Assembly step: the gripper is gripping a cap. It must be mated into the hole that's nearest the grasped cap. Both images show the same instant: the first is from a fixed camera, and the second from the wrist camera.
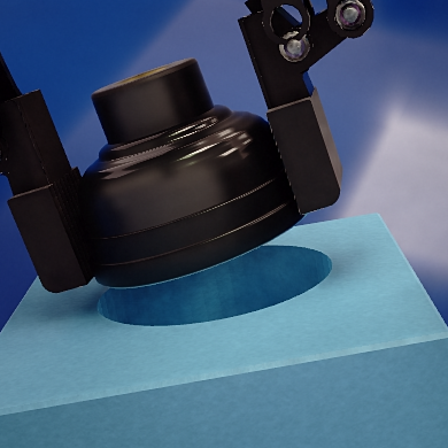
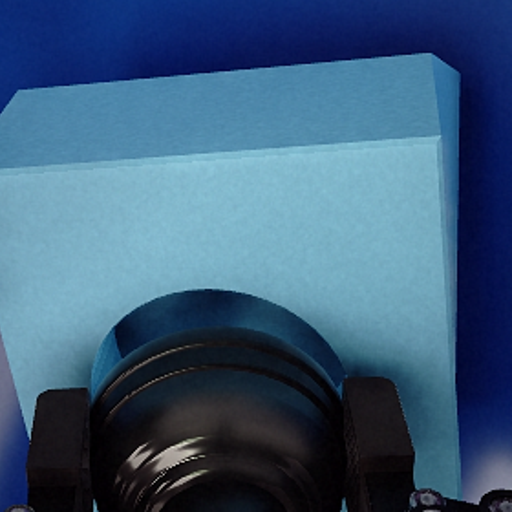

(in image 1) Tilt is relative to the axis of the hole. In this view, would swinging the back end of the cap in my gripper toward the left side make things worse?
Yes
